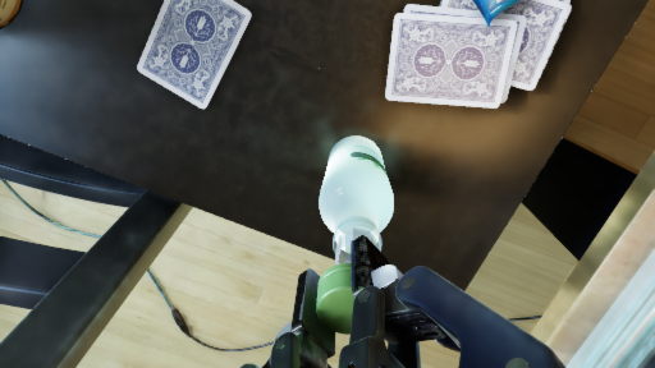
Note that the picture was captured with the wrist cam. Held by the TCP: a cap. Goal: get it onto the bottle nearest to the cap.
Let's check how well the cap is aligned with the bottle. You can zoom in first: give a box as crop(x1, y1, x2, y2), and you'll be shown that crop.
crop(280, 190, 420, 330)
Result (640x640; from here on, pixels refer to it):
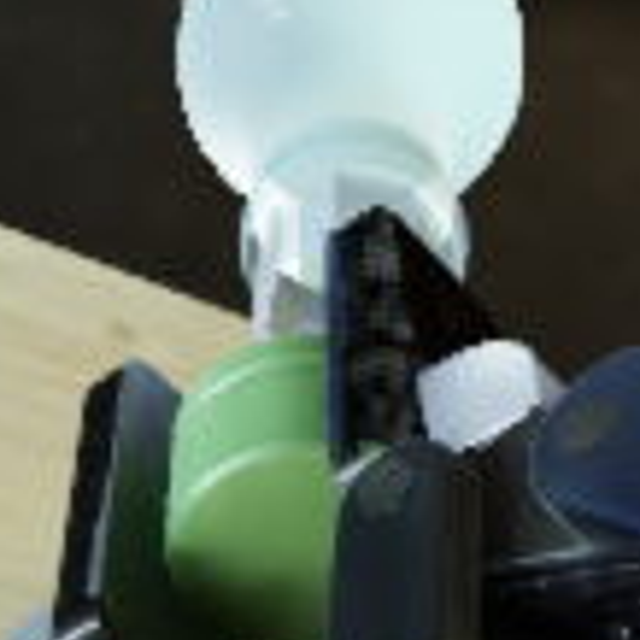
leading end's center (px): (311, 443)
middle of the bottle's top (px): (355, 315)
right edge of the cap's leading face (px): (450, 444)
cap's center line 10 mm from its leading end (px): (311, 515)
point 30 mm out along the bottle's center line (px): (358, 488)
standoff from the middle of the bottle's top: 0.016 m
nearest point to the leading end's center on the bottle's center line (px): (357, 399)
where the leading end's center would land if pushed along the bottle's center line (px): (313, 357)
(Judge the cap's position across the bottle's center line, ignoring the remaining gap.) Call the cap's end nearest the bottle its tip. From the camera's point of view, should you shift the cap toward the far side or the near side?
The near side
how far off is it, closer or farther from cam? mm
farther, 5 mm
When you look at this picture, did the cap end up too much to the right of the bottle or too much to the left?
left
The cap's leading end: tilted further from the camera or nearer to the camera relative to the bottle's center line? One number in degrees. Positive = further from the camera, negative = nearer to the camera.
-6
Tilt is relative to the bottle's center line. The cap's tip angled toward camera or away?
toward
